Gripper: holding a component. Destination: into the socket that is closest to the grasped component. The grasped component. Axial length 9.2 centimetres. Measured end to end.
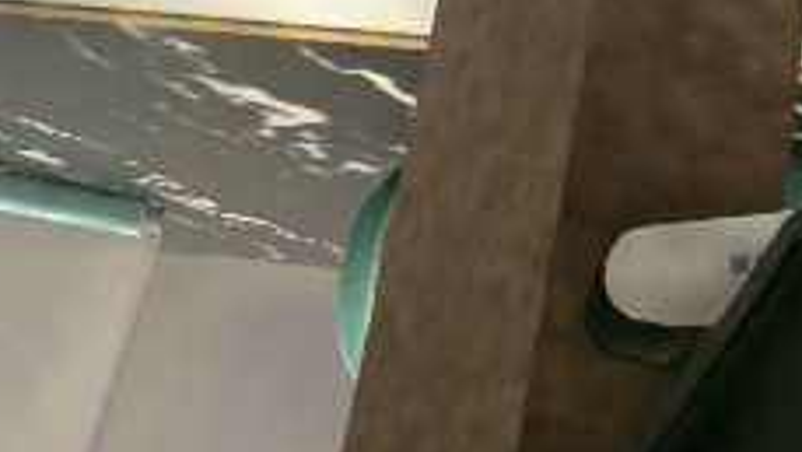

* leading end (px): [650, 277]
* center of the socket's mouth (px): [644, 311]
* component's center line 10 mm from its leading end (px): [704, 274]
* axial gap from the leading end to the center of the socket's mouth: 5.8 mm
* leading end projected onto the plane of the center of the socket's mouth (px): [623, 280]
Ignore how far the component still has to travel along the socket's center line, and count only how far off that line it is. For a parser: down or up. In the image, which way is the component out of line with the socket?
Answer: up
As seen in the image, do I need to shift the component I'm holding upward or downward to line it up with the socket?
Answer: downward
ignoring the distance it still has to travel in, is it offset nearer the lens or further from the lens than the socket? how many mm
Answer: nearer the lens, 2.5 mm
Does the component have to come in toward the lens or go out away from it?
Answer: out
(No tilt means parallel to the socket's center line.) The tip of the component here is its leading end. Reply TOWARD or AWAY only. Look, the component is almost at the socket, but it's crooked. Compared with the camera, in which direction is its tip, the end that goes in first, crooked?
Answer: TOWARD
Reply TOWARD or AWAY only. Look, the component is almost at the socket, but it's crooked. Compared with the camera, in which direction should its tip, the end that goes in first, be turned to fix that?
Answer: AWAY
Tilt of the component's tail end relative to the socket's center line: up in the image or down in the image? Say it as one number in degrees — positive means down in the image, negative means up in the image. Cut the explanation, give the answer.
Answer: 1.6
